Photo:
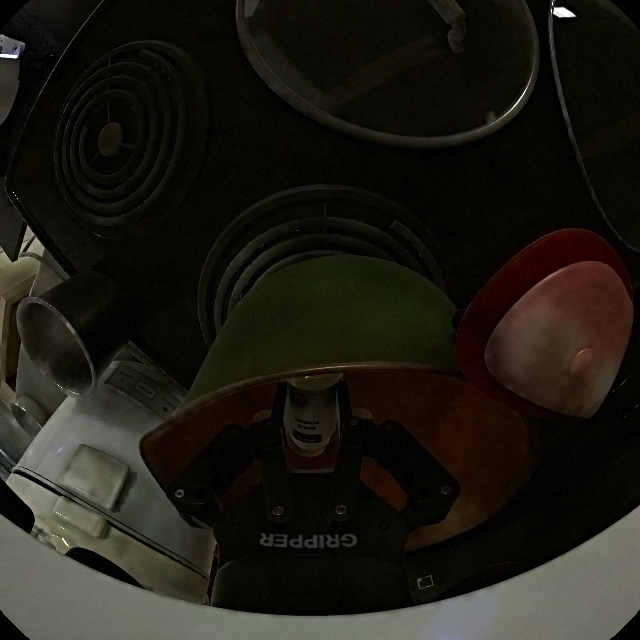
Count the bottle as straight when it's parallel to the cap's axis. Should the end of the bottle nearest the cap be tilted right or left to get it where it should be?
left

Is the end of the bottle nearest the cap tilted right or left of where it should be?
right

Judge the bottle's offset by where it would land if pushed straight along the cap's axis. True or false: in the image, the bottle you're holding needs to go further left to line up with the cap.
True

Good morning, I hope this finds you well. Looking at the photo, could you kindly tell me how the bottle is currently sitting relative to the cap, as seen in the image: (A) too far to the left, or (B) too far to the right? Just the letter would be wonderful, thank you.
B

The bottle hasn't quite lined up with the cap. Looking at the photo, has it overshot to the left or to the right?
It has overshot to the right.

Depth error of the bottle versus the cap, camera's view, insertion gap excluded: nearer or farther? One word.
nearer

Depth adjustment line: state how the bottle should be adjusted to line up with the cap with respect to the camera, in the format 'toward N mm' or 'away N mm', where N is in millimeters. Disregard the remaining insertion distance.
away 5.1 mm

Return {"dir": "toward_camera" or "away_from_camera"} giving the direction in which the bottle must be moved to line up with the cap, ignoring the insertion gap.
{"dir": "away_from_camera"}

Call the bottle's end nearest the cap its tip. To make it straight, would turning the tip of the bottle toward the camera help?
Yes

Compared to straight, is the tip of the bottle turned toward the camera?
No

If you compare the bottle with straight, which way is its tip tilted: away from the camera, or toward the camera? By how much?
Away from the camera, 11 degrees
